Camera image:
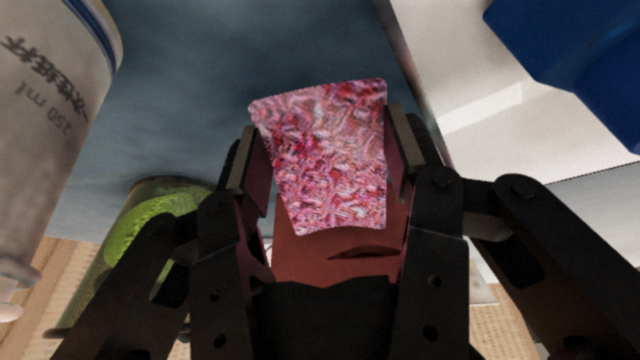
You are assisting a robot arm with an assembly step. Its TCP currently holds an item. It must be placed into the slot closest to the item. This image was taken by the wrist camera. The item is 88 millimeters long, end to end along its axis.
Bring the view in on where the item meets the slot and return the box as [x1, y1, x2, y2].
[170, 10, 460, 300]
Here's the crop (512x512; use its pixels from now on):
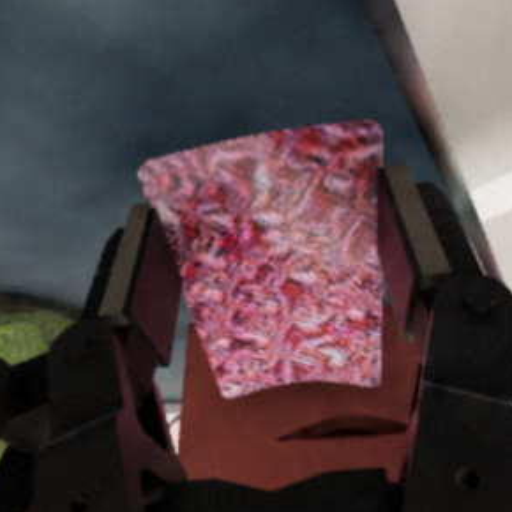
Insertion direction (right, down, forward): [0.14, 0.51, 0.85]
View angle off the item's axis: 39°
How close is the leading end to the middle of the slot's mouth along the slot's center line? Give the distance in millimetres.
Can't tell exactly from nearly end-on: roughly 12 to 30 mm. A look from the side would settle it.
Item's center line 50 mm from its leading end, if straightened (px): (288, 323)
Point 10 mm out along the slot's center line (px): (349, 419)
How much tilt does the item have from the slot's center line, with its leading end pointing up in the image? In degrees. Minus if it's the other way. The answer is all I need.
-20
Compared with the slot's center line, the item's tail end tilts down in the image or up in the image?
Up
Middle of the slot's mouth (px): (348, 425)
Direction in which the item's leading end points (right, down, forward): [0.17, 0.77, 0.61]
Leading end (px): (300, 387)
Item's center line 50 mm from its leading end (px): (279, 274)
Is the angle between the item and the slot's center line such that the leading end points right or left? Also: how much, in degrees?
Right, 3°
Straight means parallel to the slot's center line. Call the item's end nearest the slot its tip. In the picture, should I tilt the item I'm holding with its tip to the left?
Yes
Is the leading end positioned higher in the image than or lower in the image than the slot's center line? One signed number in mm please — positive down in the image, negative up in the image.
-7
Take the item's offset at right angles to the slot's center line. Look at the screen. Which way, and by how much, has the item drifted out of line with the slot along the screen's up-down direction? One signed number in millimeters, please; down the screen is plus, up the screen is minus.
-7 mm
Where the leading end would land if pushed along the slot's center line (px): (304, 408)
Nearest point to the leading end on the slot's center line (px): (351, 406)
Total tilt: 20°
